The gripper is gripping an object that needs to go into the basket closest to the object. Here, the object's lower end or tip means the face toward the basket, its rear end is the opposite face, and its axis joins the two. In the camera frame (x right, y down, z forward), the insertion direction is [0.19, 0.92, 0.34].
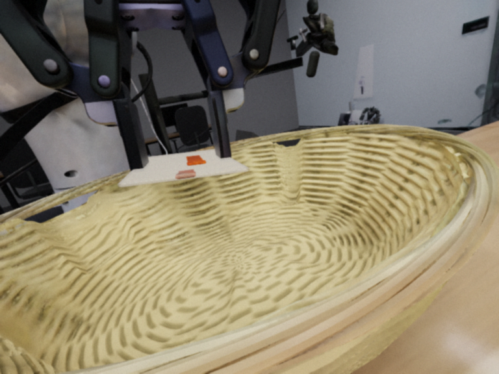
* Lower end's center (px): [184, 163]

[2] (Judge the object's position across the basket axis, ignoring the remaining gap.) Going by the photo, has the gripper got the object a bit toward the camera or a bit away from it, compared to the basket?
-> A bit away from the camera, 24.4 mm.

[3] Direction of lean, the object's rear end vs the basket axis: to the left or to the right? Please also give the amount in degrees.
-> Right, 7.2°

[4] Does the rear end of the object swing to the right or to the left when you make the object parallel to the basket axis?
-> Left
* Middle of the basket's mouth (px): [218, 178]
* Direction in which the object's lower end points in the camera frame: [0.08, 0.96, 0.27]
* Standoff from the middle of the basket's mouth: 6.6 mm
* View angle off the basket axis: 73.4°

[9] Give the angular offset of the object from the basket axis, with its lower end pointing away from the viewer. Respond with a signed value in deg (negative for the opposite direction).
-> -3.1

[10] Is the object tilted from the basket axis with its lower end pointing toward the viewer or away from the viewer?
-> Toward
